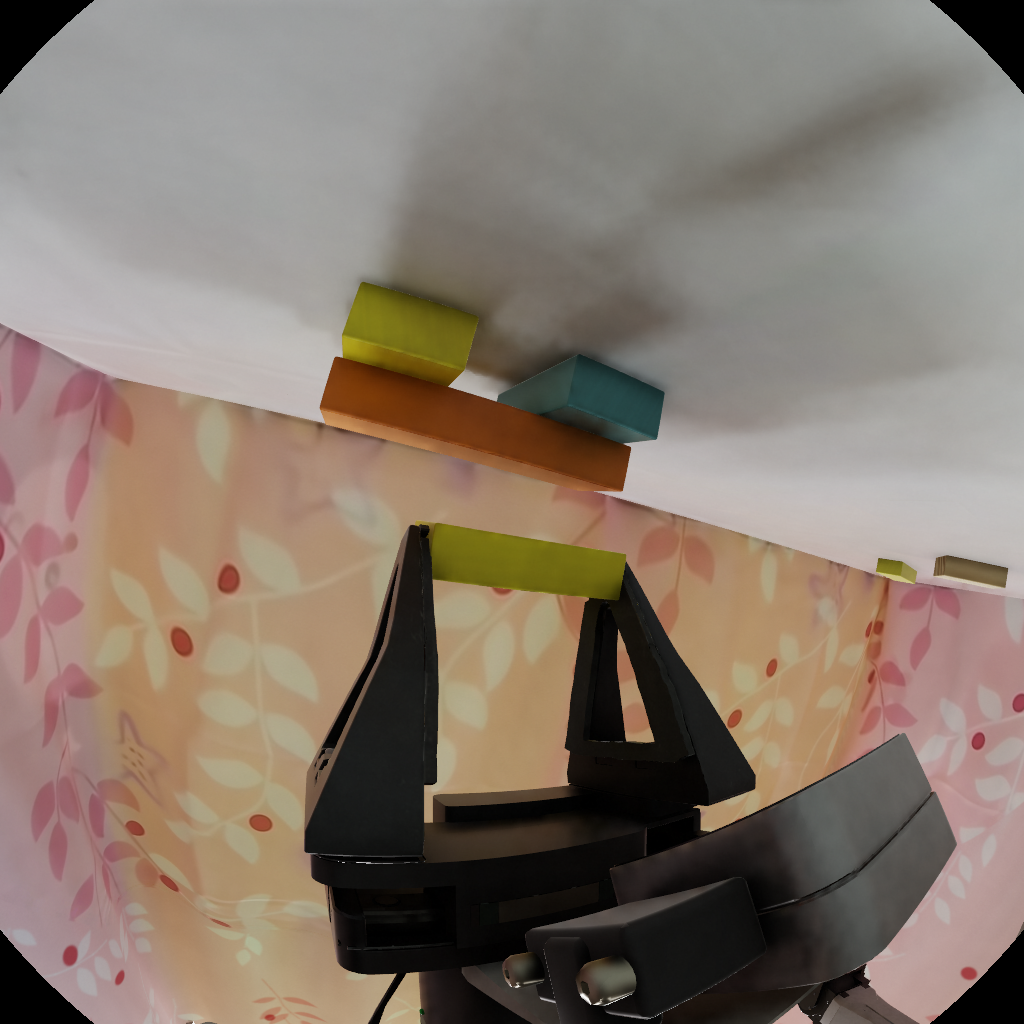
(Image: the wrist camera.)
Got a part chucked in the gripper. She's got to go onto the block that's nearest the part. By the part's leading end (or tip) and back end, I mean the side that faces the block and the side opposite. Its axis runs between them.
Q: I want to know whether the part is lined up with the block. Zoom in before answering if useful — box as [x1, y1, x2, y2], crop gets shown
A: [270, 210, 900, 840]
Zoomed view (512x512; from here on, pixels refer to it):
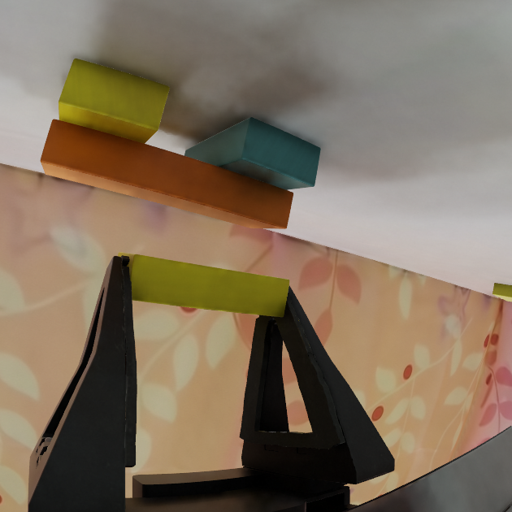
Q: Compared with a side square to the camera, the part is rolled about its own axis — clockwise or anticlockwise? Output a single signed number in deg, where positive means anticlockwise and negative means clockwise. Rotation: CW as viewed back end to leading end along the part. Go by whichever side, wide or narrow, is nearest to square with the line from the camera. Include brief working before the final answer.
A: Across its leading end, its midline runs from [125, 252] to [269, 276]
Square to the camera, that would run from [125, 252] to [281, 278]
So it's rolled about 23° clockwise
Final answer: -23
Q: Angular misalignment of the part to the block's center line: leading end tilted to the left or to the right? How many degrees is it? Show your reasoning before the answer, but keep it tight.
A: Leading end at [203, 265]
10 mm back along its center line: [198, 292]
If it were straight, that would be at [197, 292]
The difference has a component of 1.6 px to the right
At about 2.7 px/mm, that's 1.6 / 2.7 = 0.6 mm
Its back end leans asin(0.6 / 10) = 3° that way, so its leading end points to the left
Final answer: 3 degrees left
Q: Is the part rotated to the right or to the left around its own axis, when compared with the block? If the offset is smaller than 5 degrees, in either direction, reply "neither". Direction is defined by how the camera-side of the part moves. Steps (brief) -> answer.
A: Across its leading end, its midline runs from [125, 252] to [269, 276]
Matched to the block, that would run from [125, 252] to [270, 276]
So it's rolled about 1° to the right
Final answer: neither
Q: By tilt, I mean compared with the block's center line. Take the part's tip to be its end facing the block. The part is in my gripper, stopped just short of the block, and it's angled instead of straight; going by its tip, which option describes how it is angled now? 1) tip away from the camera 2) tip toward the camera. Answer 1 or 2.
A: 1
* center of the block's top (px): [163, 199]
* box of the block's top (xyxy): [40, 161, 287, 229]
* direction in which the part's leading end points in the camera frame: [0.16, -0.99, 0.06]
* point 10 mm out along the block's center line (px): [157, 227]
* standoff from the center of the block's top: 19.9 mm
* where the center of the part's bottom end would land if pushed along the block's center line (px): [215, 213]
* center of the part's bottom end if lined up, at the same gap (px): [150, 254]
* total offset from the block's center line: 20.0 mm
